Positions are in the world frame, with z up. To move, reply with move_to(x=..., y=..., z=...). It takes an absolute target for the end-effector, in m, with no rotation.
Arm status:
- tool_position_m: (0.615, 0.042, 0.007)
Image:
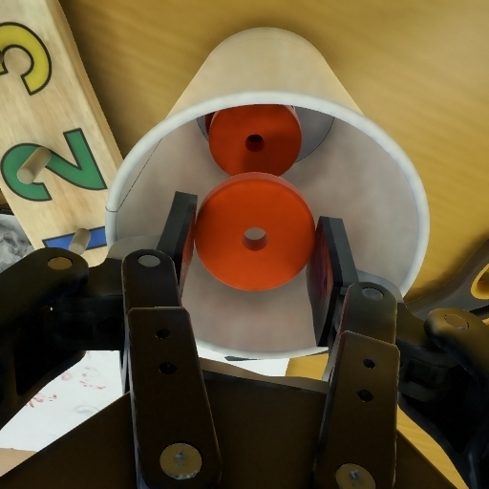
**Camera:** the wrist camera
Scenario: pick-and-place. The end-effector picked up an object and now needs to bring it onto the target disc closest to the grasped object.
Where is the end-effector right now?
(0.615, 0.042, 0.007)

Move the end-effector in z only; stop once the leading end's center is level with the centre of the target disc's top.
move_to(x=0.615, y=0.042, z=-0.048)
